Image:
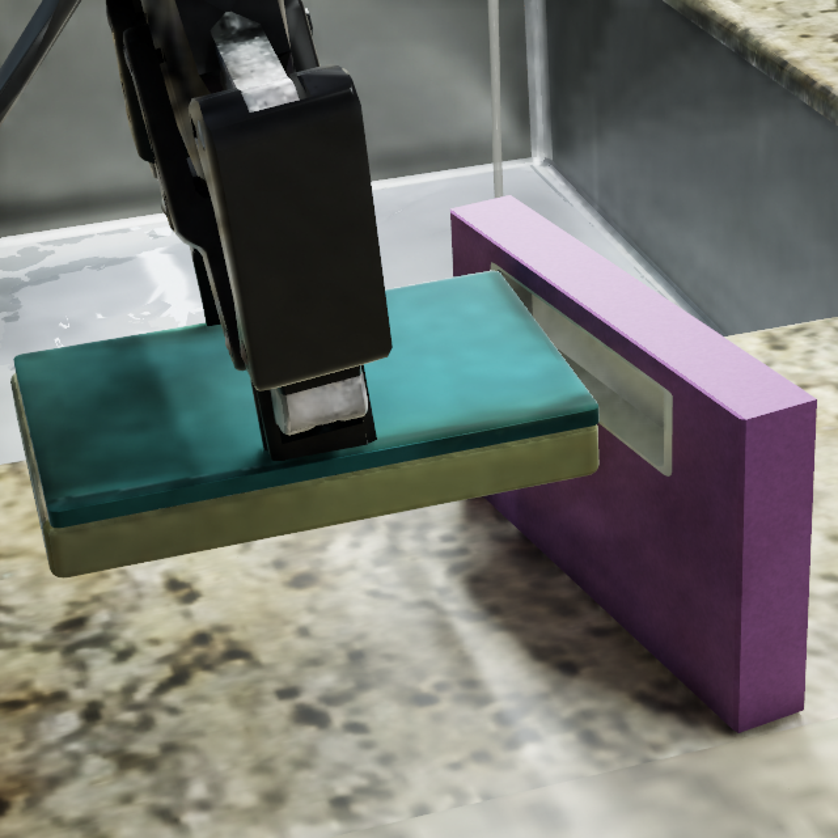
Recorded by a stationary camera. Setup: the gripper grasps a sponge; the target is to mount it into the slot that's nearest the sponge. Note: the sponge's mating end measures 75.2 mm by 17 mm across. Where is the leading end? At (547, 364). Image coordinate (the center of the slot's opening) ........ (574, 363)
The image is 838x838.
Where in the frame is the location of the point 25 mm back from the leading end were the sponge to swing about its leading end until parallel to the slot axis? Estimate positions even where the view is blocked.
(447, 391)

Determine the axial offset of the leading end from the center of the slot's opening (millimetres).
9.6

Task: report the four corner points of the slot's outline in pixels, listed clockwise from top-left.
(494, 266), (664, 390), (663, 471), (496, 339)

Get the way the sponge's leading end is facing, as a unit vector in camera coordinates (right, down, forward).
[0.96, -0.18, 0.20]

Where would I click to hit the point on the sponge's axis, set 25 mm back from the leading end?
(439, 384)

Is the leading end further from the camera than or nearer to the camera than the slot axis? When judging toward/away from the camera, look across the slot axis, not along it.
Nearer

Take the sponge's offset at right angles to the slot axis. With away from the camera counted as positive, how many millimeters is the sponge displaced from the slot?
-6.2 mm

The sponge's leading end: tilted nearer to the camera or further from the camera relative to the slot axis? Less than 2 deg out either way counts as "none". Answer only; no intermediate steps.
Nearer

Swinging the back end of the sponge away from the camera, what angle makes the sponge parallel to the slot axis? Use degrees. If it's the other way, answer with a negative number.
-10

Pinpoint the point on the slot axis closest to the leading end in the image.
(537, 372)

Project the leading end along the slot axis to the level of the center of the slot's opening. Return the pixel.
(584, 355)

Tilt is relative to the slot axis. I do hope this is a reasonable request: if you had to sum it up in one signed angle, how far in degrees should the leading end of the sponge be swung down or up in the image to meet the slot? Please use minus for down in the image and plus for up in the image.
+4°

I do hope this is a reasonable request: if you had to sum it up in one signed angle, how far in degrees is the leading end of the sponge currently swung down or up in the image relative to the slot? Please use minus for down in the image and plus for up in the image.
-4°

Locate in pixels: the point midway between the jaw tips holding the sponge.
(299, 454)

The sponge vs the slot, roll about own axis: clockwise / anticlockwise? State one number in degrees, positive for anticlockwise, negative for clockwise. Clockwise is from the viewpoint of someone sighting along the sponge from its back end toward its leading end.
-1
